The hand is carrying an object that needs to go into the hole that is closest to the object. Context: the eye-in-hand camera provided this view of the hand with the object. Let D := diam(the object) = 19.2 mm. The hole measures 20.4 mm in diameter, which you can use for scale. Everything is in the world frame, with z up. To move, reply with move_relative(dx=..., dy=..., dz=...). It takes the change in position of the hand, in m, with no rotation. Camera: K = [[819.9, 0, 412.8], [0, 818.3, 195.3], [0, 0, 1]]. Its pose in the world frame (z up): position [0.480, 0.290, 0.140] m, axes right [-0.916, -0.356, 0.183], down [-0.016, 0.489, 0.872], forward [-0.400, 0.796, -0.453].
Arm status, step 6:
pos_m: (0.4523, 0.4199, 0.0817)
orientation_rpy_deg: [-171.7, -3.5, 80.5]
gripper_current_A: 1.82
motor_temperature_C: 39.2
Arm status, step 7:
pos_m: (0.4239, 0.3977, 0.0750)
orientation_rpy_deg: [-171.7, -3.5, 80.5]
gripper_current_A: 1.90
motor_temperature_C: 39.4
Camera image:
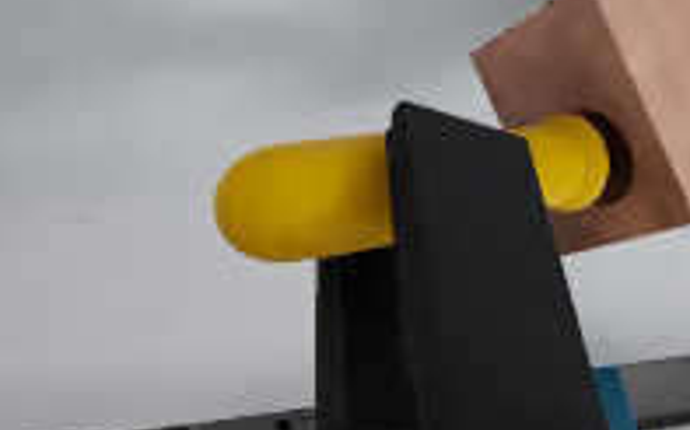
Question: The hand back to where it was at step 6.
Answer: move_relative(dx=0.0284, dy=0.0222, dz=0.0067)
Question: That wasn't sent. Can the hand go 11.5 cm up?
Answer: move_relative(dx=0.0000, dy=0.0000, dz=0.1150)
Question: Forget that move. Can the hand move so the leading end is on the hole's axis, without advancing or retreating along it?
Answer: move_relative(dx=-0.0006, dy=-0.0018, dz=0.0014)
